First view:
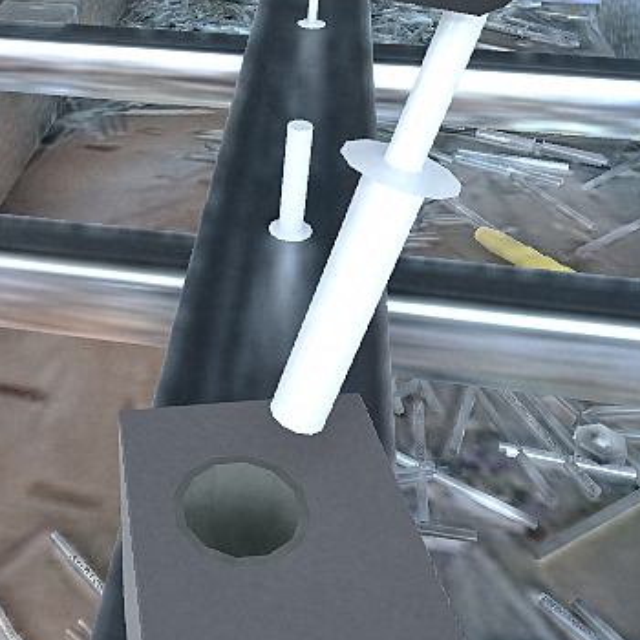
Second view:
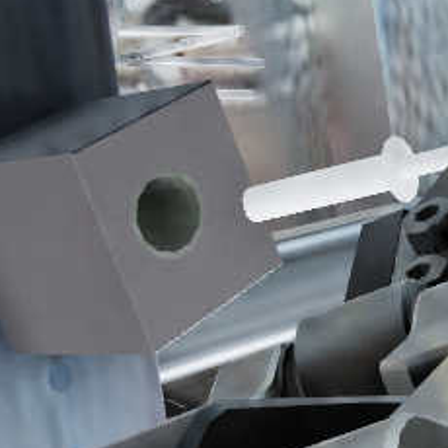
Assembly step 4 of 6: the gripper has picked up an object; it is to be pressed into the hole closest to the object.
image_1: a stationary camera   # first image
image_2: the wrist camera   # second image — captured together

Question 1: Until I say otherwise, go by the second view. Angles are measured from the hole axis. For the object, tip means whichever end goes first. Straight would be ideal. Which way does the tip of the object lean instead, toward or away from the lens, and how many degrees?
Toward the lens, 12.3°
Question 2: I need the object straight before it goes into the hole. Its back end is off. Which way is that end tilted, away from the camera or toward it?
Away from the camera.
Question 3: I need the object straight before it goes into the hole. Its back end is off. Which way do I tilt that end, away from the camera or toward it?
Toward the camera.
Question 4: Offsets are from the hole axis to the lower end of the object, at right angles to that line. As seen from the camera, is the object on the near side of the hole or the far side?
far
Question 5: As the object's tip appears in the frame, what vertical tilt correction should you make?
Tip tilted up
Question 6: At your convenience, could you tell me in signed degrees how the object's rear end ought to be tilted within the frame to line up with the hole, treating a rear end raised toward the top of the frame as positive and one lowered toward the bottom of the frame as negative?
-7.2°
